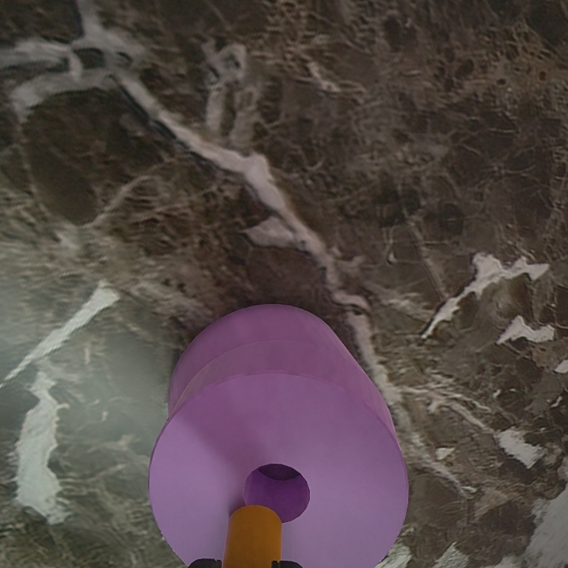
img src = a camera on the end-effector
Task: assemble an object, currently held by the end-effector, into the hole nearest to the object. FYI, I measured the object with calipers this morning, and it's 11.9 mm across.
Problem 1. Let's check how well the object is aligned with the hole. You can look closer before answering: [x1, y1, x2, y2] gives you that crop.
[200, 400, 360, 560]
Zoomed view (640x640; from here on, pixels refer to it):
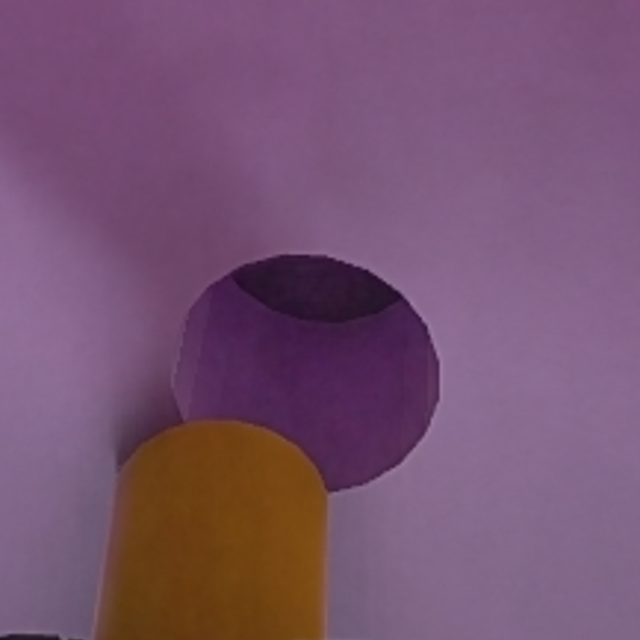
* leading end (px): [221, 491]
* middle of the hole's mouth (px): [305, 375]
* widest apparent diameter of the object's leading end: 214 px
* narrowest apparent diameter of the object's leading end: 171 px
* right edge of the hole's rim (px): [439, 397]
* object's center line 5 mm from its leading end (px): [215, 561]
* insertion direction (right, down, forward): [0.06, -0.23, 0.97]
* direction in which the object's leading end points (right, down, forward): [0.01, -0.32, 0.95]
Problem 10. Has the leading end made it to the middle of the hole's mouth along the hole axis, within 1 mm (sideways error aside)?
yes
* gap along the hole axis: 1 mm
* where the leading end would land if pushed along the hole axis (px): [223, 483]
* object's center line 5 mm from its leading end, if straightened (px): [211, 554]
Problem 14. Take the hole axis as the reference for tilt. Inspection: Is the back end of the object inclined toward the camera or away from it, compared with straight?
The back end is inclined 5° away from the camera.
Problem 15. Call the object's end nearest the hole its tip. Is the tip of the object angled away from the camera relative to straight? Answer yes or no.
no
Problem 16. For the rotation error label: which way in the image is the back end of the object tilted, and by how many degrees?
Right, 3°
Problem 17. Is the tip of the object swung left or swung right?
It's swung left.
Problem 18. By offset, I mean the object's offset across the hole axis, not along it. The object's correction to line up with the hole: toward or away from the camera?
Toward
